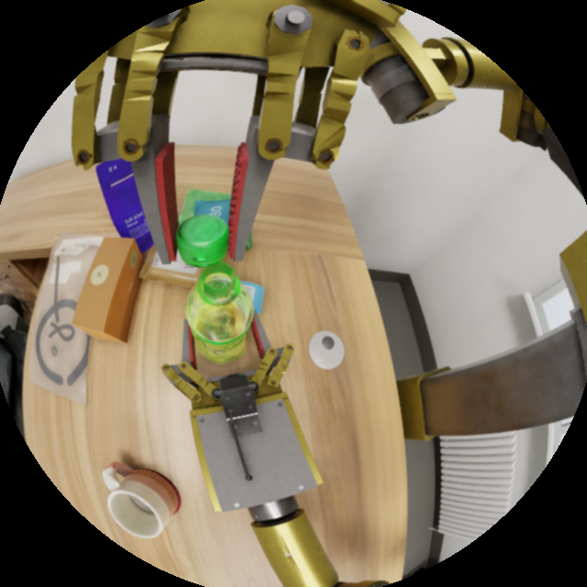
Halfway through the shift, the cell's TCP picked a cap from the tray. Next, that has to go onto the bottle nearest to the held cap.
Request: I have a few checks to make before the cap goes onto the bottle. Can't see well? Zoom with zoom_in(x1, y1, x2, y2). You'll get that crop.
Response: zoom_in(130, 190, 250, 310)
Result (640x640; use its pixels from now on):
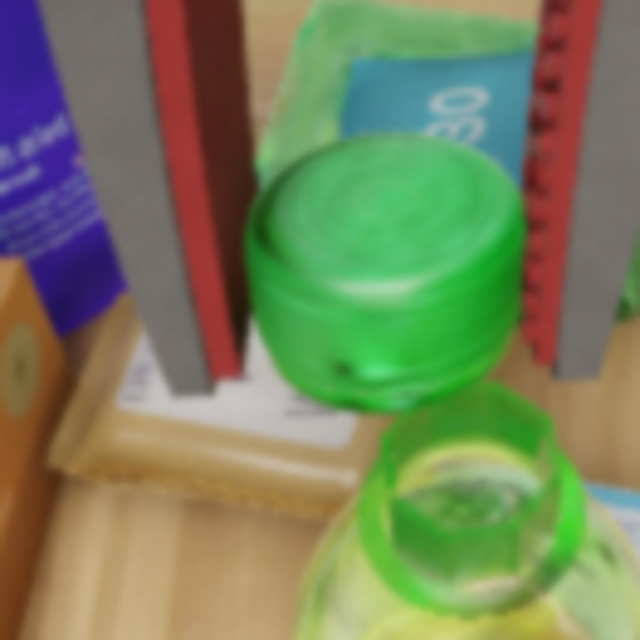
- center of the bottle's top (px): (470, 457)
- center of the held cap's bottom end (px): (389, 324)
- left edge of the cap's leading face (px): (266, 333)
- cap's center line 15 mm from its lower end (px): (385, 215)
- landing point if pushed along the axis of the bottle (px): (400, 440)
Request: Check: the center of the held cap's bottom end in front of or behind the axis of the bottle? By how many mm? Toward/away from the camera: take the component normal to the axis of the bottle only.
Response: behind, 3.3 mm
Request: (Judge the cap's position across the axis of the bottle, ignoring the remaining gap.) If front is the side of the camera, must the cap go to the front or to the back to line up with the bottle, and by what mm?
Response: To the front, 3.3 mm.
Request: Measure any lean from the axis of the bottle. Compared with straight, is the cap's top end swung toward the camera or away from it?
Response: The top end is swung away from the camera.
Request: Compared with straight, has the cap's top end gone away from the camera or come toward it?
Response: Away
